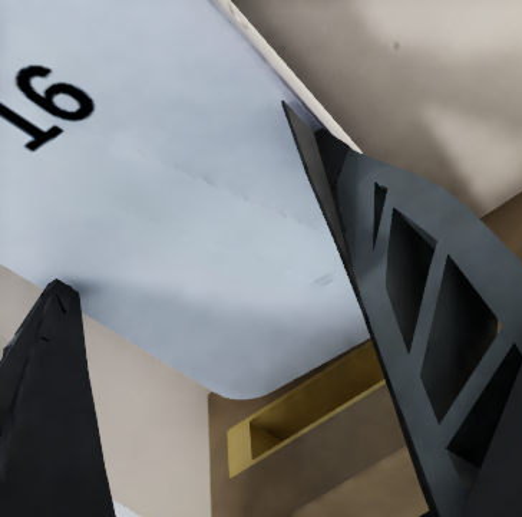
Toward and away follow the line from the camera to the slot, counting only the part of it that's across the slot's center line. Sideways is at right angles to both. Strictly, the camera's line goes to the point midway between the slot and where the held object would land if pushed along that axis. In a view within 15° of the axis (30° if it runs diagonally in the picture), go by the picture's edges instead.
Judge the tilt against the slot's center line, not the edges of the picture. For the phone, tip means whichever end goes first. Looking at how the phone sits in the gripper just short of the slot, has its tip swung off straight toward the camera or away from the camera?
Its tip has swung 7° away from the camera.
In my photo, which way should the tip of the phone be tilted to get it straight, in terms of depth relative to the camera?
Toward the camera
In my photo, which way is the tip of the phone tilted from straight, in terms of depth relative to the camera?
Away from the camera
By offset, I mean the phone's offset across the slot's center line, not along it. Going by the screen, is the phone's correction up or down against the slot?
The correction is down on the screen.
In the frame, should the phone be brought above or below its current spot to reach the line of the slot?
Below
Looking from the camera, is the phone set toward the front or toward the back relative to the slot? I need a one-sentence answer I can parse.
It is set toward the back.
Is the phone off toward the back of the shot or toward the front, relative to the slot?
Toward the back
